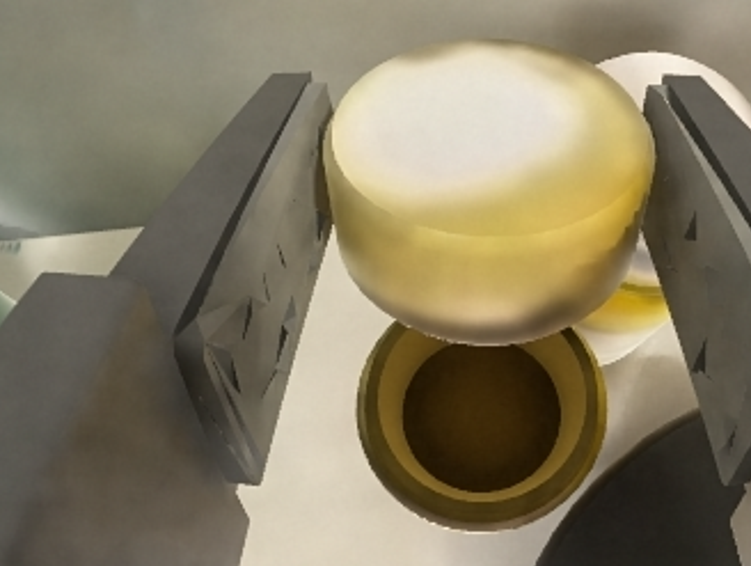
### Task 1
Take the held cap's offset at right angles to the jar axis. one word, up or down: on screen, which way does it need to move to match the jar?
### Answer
down

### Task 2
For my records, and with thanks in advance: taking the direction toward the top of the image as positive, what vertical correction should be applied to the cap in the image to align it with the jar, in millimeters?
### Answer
-17.5 mm

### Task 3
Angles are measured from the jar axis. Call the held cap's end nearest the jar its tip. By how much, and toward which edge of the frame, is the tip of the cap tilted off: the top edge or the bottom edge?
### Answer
22° toward the bottom edge
